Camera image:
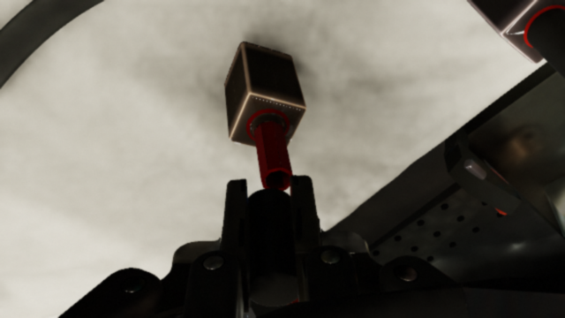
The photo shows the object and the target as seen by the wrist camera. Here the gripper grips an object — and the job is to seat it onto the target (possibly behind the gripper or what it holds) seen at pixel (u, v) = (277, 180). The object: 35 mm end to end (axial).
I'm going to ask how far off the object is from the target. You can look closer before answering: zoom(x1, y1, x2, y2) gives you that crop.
zoom(190, 120, 380, 310)
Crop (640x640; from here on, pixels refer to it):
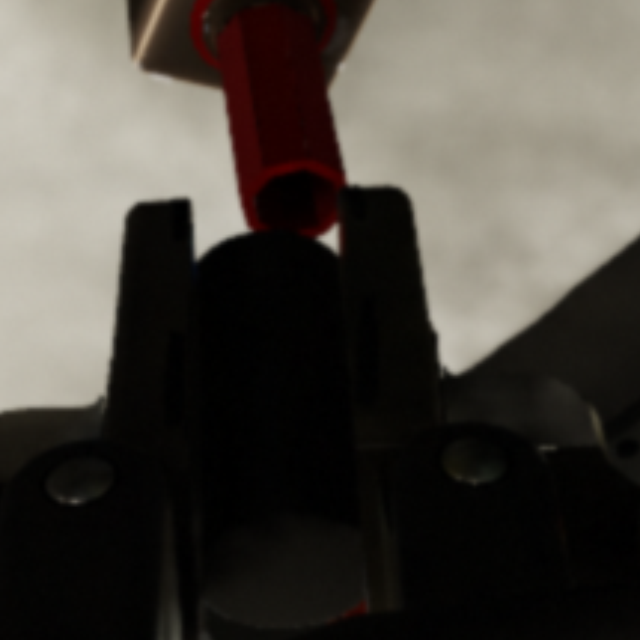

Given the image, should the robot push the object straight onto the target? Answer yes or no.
No. Swing the object's back end 3 degrees to the right, pivoting on its leading end. Move the object 4 mm to the right and 4 mm further from the camera. Then slide it straight on.
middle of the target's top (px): (296, 202)
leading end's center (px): (267, 287)
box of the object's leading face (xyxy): [184, 227, 349, 344]
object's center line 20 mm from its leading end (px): (278, 440)
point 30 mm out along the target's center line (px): (334, 413)
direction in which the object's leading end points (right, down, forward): [-0.07, -0.64, 0.76]
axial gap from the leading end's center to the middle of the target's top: 15 mm
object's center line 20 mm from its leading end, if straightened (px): (291, 442)
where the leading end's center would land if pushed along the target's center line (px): (251, 186)
